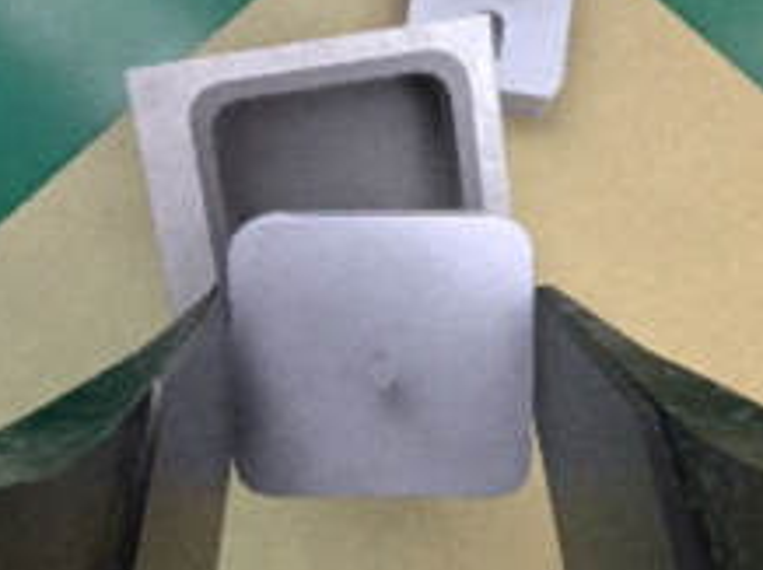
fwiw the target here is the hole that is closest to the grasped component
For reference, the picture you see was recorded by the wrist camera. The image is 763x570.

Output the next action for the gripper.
Swing the grasped component's rear end 2° right and 6° down in the image, pivoting on its leading end. Roll it 8° counterclockwise, as seen from its rear end. Shift the grasped component 6.4 mm left and 25.2 mm up in the image. Then slide it straight in.

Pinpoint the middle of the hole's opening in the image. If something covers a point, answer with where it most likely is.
(343, 198)

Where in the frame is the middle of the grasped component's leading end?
(376, 334)

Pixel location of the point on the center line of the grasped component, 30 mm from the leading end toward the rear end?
(382, 372)

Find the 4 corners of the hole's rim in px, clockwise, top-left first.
(205, 103), (447, 66), (474, 289), (244, 322)

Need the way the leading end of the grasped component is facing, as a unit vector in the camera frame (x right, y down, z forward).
[0.04, -0.08, 1.00]

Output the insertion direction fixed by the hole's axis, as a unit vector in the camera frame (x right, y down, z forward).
[0.00, -0.18, 0.98]

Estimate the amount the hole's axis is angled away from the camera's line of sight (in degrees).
8°

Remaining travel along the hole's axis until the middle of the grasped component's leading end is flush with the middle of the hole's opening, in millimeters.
Hard to tell when looking along the axis: roughly 11 to 29 mm. A side view would help.

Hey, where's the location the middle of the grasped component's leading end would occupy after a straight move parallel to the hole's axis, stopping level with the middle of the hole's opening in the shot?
(369, 302)
